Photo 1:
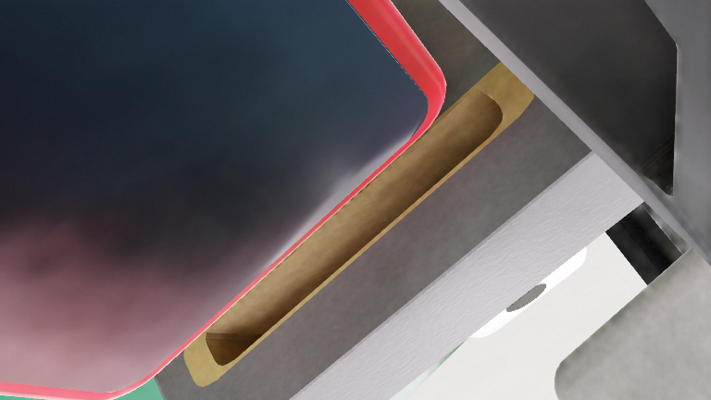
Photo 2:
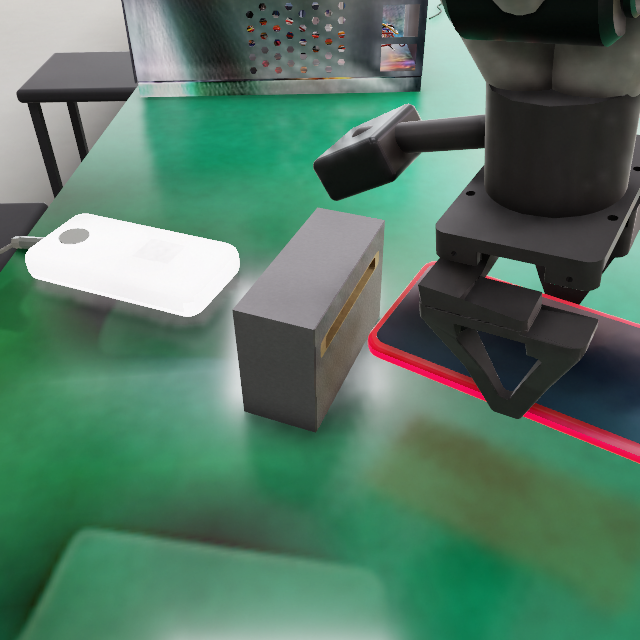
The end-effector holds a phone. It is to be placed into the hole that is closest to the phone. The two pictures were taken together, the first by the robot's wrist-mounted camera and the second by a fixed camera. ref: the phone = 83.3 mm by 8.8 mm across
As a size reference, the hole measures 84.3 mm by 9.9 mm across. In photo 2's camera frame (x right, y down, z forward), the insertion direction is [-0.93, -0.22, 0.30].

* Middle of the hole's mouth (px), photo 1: [342, 237]
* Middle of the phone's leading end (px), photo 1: [276, 244]
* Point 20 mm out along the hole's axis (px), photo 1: [284, 224]
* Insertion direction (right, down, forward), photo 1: [0.53, 0.16, 0.84]
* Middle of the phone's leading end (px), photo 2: [397, 301]
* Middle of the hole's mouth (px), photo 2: [352, 299]
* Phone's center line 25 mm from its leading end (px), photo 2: [438, 315]
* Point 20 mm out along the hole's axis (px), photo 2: [385, 306]
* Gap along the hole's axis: 26.9 mm
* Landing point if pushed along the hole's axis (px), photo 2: [352, 291]
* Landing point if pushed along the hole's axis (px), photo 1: [355, 259]
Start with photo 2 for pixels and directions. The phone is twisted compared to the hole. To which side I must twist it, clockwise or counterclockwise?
Clockwise
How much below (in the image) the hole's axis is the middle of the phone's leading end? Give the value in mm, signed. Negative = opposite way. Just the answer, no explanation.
-4.5
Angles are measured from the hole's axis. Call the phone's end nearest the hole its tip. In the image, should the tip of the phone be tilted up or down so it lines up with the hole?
down
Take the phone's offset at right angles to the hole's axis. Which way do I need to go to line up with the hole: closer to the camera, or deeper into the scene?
Deeper into the scene.
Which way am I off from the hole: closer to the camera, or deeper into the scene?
Closer to the camera.
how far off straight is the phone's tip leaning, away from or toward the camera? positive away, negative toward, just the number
+8.1°
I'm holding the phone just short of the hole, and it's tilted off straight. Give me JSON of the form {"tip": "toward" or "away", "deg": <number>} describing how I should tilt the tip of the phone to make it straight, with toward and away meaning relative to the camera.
{"tip": "toward", "deg": 8.1}
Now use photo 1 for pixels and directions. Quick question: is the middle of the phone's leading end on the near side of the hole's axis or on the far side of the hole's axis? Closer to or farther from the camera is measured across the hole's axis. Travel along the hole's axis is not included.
Near side
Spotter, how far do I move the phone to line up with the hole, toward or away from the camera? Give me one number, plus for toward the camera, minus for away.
-4.3 mm
